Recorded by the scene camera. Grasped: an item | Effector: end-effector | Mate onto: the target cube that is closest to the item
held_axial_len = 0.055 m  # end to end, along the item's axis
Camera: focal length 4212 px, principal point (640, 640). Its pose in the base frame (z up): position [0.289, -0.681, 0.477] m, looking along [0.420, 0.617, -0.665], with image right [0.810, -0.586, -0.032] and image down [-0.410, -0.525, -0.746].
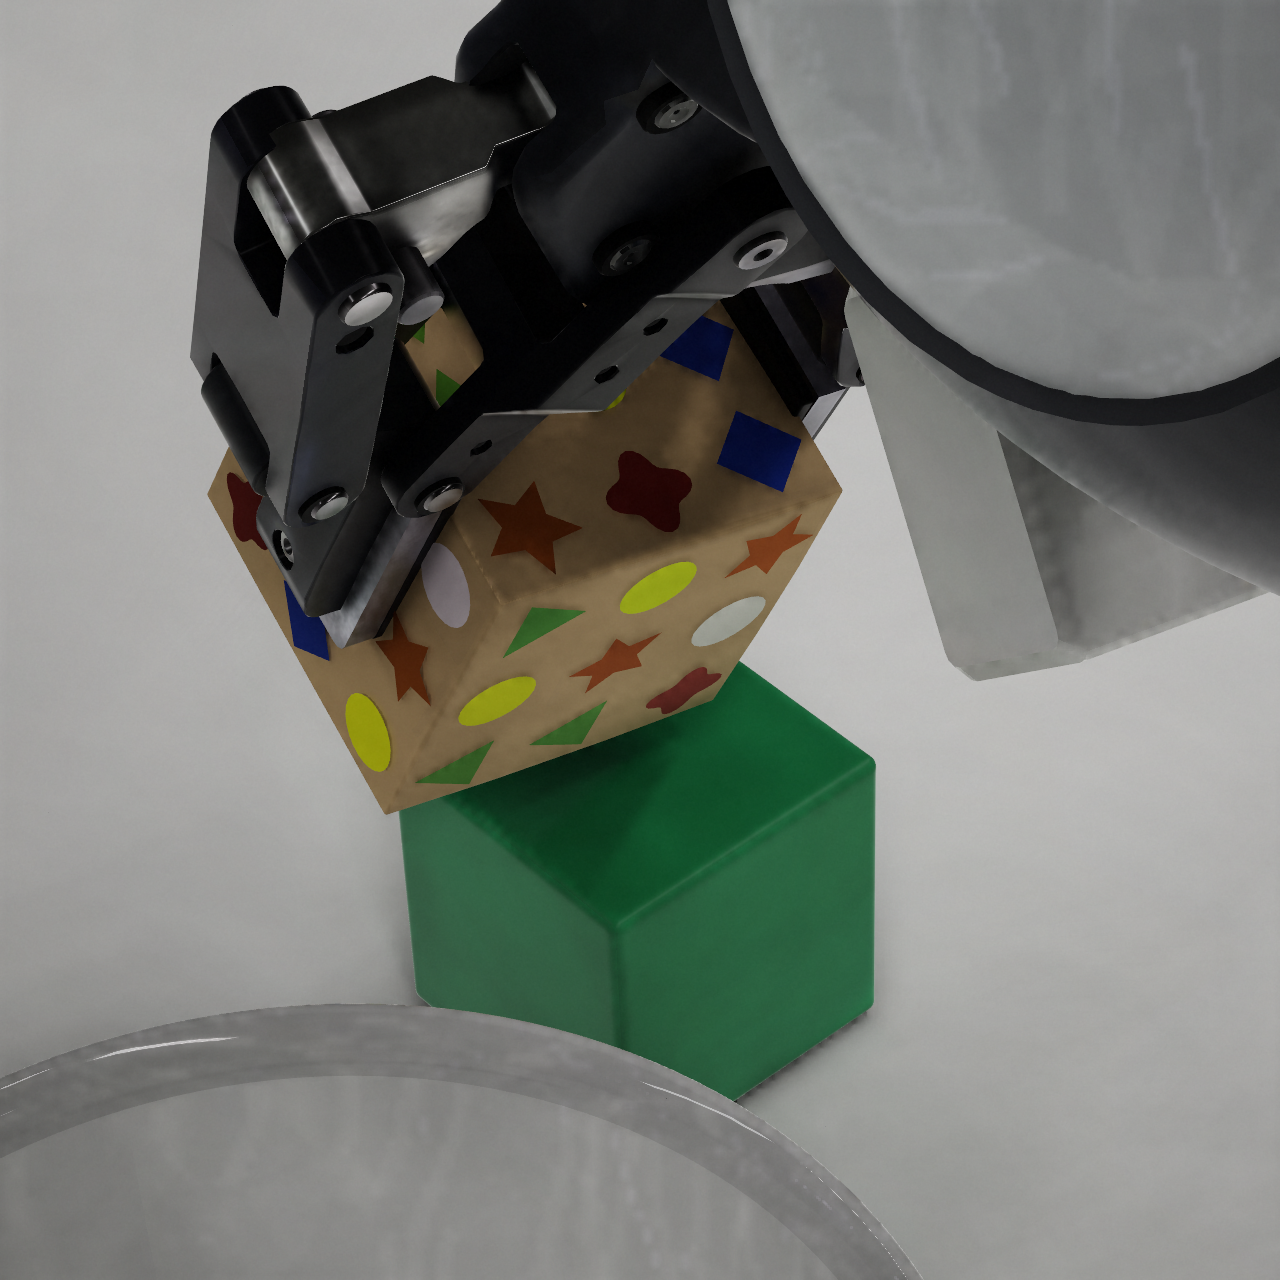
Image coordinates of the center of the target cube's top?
(632, 752)
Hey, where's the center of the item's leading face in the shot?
(458, 606)
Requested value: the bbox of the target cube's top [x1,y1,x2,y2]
[385, 588, 882, 930]
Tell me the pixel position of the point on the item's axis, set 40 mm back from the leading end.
(545, 443)
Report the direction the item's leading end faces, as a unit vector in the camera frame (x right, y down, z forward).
[-0.32, 0.53, 0.79]
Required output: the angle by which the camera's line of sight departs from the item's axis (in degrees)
37 degrees
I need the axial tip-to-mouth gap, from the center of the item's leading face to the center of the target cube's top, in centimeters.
1.97 cm
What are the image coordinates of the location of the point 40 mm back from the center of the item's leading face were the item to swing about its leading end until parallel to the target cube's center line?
(440, 378)
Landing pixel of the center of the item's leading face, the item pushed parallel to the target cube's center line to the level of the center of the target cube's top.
(467, 711)
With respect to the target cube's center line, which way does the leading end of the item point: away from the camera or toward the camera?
Away
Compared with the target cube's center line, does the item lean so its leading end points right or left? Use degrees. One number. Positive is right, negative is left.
-19
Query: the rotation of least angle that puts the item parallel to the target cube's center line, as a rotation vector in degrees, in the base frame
[-23, -8, 0]
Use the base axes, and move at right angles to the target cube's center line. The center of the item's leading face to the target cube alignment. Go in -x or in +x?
+x
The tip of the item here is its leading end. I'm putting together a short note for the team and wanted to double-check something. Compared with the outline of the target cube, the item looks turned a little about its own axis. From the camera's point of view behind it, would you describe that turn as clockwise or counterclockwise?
Clockwise
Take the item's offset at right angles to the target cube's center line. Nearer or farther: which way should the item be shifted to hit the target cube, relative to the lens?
Nearer
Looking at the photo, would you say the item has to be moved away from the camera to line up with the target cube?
No
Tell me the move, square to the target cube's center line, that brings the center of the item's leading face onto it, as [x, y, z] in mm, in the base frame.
[13.6, -21.1, 0.0]
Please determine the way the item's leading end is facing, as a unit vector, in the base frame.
[-0.14, 0.40, -0.91]
